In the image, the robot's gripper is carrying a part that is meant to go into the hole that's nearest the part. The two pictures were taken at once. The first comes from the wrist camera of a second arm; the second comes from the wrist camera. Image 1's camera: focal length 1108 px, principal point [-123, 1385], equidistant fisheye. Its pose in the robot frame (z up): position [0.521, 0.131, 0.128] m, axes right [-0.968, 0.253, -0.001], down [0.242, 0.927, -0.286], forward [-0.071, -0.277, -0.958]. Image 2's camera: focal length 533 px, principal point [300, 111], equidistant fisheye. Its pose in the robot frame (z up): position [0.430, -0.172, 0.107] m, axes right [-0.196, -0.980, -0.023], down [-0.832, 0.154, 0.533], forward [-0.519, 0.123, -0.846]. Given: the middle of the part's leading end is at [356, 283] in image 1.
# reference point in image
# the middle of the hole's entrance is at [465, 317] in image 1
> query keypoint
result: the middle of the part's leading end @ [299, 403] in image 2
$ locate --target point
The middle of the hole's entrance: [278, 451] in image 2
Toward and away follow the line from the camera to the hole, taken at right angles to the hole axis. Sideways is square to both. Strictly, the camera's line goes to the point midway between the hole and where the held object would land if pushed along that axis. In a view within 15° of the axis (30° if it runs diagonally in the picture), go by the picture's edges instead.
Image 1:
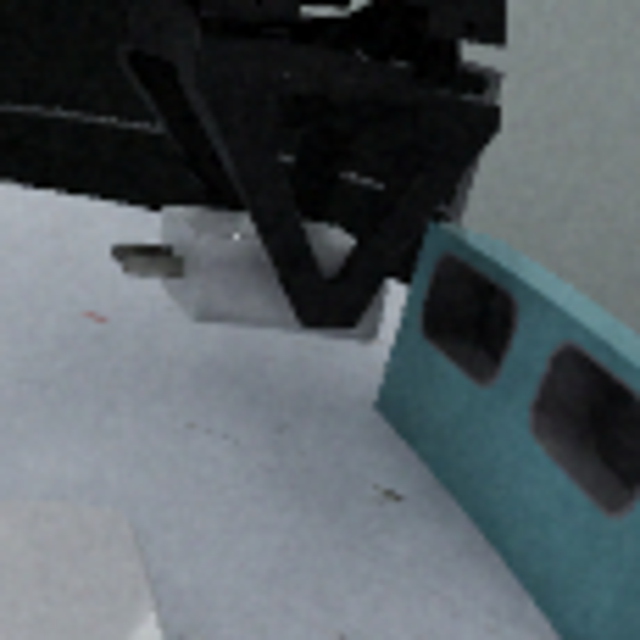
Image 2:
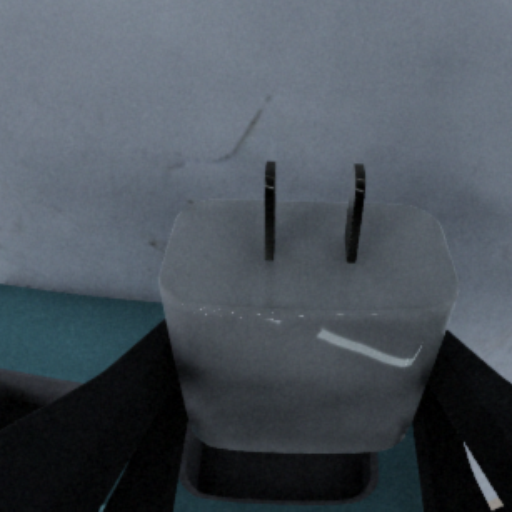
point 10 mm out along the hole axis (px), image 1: [433, 307]
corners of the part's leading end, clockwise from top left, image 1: [334, 222], [395, 265], [378, 352], [322, 300]
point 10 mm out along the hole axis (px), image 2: [277, 437]
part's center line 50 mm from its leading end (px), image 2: [310, 243]
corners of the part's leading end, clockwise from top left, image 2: [203, 352], [395, 356], [409, 453], [187, 449]
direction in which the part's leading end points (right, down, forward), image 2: [-0.04, 0.88, 0.46]
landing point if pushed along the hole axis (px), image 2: [299, 451]
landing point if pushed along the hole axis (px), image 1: [457, 310]

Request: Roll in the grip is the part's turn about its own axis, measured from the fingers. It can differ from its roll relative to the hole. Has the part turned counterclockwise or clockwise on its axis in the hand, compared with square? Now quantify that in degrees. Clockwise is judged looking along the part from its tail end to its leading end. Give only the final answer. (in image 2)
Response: 0°

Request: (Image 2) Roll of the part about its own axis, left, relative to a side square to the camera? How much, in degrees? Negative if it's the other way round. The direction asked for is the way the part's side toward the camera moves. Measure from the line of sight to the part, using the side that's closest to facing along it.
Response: -3

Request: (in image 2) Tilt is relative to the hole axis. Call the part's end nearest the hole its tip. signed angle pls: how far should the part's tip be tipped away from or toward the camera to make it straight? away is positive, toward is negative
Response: +4°

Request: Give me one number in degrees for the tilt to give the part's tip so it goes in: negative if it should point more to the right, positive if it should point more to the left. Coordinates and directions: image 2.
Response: -2°

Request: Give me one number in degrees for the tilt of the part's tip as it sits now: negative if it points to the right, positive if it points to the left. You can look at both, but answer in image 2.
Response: +2°

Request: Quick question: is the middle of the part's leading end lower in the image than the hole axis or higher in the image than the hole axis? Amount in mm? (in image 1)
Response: higher, 1.2 mm

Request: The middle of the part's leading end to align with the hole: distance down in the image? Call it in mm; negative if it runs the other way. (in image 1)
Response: 1.2

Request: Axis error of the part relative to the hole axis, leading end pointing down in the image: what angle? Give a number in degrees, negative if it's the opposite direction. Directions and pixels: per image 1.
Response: -4

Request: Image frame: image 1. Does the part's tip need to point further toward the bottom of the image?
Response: Yes

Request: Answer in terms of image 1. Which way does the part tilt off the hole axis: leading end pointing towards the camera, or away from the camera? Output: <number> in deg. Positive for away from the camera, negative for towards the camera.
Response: -3
